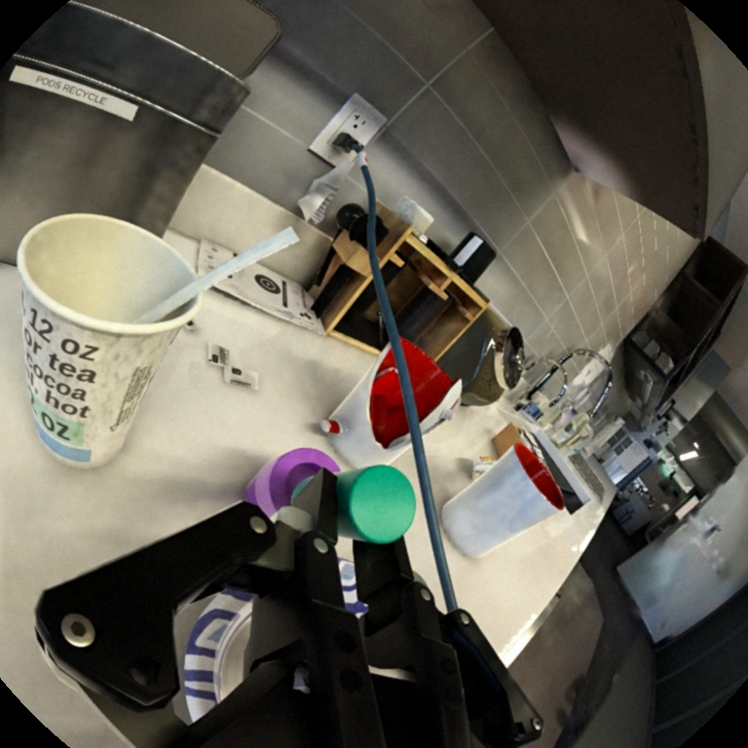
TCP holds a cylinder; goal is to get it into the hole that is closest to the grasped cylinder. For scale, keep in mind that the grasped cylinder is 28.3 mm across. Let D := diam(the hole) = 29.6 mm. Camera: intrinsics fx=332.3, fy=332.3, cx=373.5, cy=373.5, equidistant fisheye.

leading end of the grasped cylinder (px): [317, 503]
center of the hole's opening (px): [309, 487]
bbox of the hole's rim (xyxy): [284, 462, 332, 513]
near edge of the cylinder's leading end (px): [290, 505]
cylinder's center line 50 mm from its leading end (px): [369, 504]
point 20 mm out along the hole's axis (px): [322, 485]
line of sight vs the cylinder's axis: 23°
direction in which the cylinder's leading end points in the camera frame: [-0.53, 0.33, 0.78]
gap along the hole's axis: 21.4 mm
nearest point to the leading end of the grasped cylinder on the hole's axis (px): [324, 485]
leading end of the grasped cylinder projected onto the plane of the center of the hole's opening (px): [302, 503]
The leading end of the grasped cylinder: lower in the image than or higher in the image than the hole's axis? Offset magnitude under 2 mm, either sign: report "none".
lower
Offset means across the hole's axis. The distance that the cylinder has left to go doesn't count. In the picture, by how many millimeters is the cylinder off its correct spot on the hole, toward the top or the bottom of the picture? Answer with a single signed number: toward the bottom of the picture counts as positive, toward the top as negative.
+8.8 mm
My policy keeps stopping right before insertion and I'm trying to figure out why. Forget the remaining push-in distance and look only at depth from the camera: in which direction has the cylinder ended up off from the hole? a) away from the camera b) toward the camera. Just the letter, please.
b
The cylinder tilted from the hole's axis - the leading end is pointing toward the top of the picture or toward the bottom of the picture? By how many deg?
up, 1°
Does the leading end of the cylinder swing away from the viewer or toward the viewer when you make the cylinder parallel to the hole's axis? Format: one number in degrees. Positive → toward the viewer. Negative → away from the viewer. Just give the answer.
0
